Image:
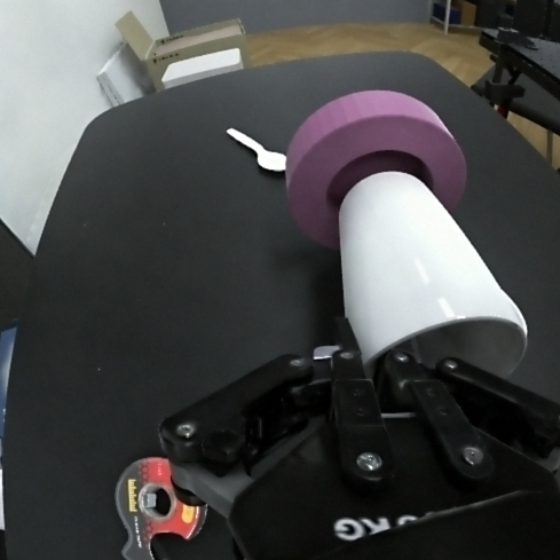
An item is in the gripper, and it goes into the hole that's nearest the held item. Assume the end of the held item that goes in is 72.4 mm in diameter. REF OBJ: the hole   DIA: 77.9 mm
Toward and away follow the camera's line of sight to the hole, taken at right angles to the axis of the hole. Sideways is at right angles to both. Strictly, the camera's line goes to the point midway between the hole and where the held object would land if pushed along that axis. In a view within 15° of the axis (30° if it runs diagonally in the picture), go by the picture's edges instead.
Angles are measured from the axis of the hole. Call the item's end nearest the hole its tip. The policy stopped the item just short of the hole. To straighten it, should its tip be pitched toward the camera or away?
Its tip should be pitched toward the camera.
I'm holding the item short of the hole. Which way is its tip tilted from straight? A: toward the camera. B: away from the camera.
B
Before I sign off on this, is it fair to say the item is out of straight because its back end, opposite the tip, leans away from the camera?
No
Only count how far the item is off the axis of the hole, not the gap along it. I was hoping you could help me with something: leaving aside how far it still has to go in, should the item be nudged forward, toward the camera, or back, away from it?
forward
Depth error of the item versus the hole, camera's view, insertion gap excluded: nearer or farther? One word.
farther
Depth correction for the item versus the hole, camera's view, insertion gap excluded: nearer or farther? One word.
nearer
